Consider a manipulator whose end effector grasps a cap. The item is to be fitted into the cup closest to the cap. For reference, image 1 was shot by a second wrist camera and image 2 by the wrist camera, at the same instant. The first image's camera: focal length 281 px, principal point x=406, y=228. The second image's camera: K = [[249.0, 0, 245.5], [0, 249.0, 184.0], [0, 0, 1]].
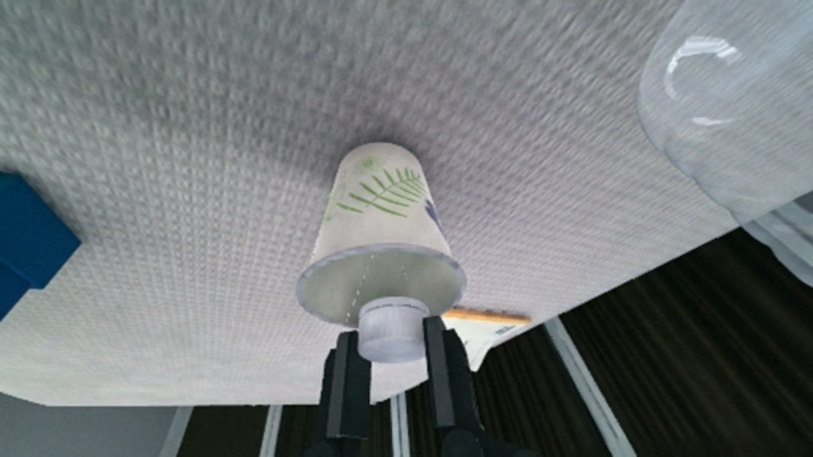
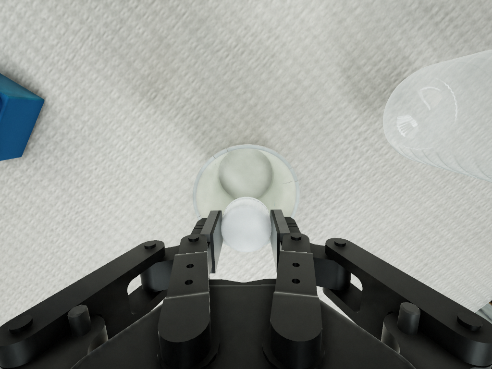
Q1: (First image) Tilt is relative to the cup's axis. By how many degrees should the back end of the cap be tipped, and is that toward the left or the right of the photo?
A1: 2°, toward the right.

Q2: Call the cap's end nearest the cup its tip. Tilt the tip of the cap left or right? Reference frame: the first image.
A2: Left

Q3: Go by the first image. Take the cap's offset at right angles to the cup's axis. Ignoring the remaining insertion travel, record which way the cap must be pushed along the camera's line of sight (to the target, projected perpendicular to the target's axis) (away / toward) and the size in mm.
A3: Toward, 13.0 mm
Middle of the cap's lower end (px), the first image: x=394, y=312
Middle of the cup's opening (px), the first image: x=386, y=298
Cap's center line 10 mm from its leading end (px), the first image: x=394, y=334
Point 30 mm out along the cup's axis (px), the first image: x=388, y=374
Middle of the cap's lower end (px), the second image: x=246, y=219
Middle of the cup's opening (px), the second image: x=247, y=200
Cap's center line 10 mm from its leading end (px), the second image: x=246, y=225
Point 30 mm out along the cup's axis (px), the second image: x=248, y=217
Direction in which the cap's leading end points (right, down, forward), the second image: [0.02, -0.23, 0.97]
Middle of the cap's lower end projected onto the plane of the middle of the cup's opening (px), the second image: x=246, y=218
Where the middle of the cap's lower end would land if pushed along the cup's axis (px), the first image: x=394, y=310
